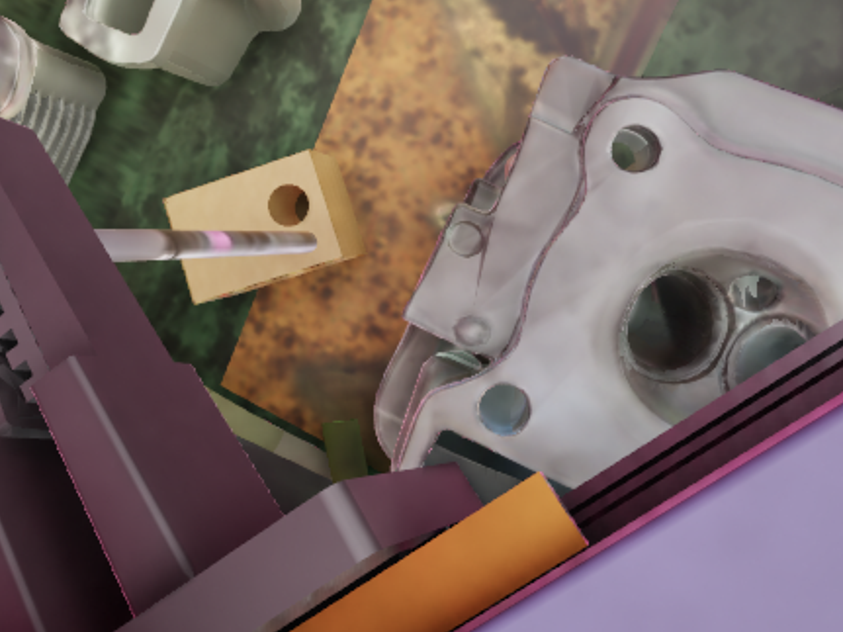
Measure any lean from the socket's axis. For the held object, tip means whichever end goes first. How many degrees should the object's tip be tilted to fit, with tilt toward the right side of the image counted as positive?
-6°
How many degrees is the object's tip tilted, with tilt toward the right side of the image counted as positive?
6°
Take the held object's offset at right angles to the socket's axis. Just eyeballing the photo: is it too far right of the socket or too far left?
It's too far right.
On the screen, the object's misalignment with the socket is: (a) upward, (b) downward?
(b) downward
